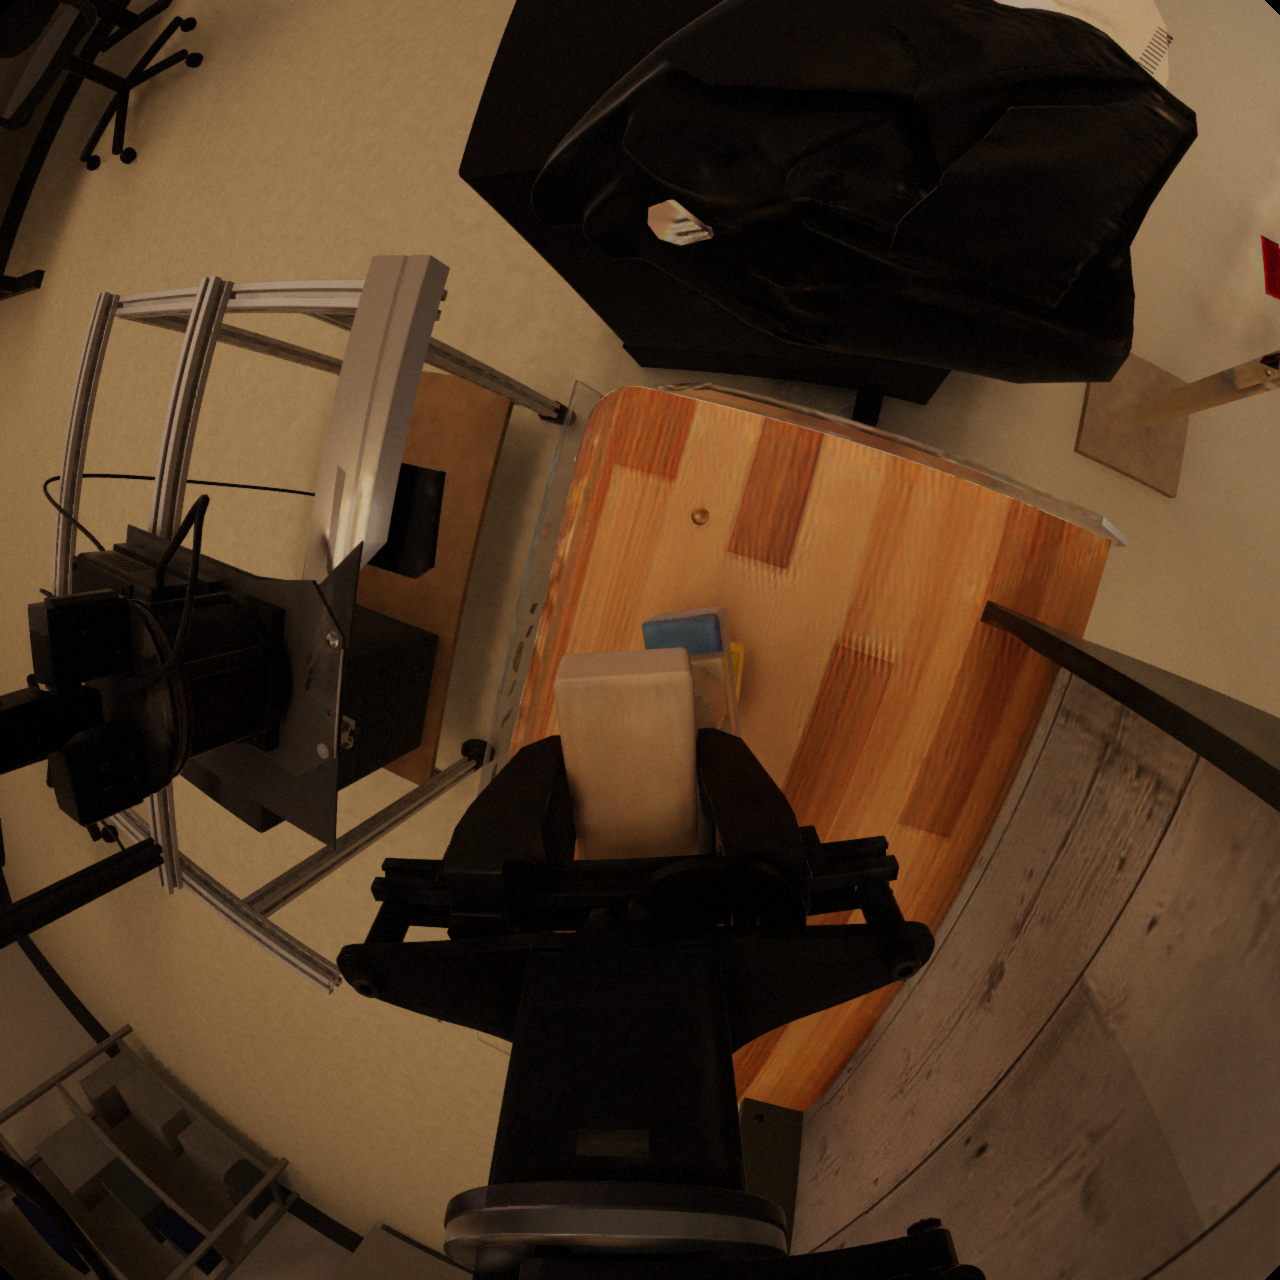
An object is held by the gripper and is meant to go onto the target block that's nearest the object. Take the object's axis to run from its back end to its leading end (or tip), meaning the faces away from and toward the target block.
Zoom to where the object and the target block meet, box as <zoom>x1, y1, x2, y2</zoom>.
<zoom>440, 600, 830, 990</zoom>
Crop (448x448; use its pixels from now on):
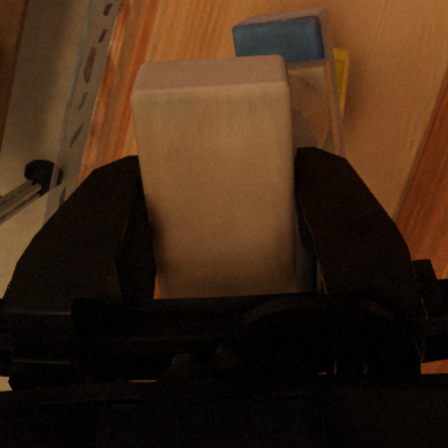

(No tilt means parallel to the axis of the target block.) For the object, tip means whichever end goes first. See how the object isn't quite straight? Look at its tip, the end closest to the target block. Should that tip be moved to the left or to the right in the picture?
Right

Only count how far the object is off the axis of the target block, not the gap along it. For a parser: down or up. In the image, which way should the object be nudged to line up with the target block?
down

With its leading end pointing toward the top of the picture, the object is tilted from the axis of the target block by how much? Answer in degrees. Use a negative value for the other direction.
13

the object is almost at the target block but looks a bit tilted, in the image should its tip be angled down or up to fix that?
its tip should be angled down.

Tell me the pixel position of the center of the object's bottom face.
[223, 188]

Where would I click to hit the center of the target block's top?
[262, 146]

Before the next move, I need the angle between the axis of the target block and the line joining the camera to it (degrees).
20°

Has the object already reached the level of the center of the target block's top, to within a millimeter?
No

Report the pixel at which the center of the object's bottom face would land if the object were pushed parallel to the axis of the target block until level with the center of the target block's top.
[261, 136]

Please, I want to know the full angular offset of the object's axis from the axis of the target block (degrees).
19°
